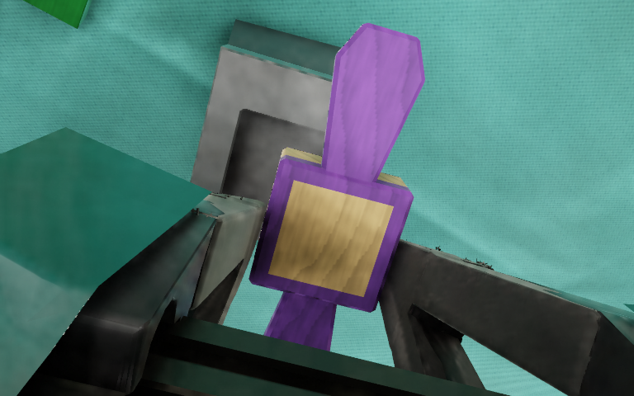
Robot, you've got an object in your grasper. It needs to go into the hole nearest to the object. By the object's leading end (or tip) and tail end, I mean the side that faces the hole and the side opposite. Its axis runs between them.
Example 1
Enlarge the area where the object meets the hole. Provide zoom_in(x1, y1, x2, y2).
zoom_in(180, 30, 520, 370)
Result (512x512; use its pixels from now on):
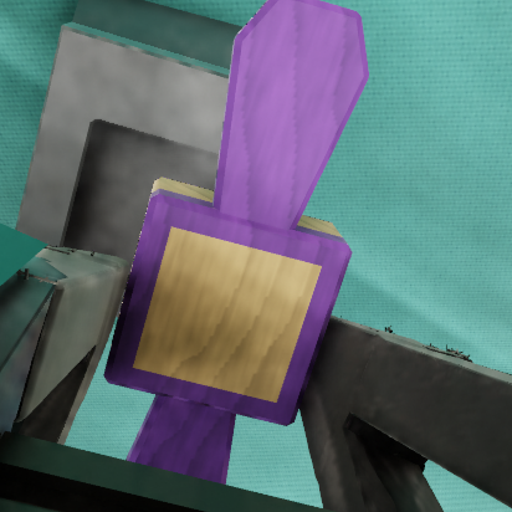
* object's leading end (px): [221, 285]
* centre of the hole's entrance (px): [151, 218]
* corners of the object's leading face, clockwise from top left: [155, 173], [336, 222], [281, 387], [110, 345]
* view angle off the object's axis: 19°
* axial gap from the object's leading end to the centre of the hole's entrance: 3.70 cm
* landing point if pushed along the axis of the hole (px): [215, 223]
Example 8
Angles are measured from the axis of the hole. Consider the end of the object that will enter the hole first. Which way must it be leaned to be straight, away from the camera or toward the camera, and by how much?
Toward the camera, 3°
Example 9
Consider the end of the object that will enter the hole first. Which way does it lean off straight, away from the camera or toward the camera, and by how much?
Away from the camera, 3°
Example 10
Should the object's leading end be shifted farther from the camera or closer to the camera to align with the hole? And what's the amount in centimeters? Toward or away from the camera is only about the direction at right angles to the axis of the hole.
0.04 cm closer
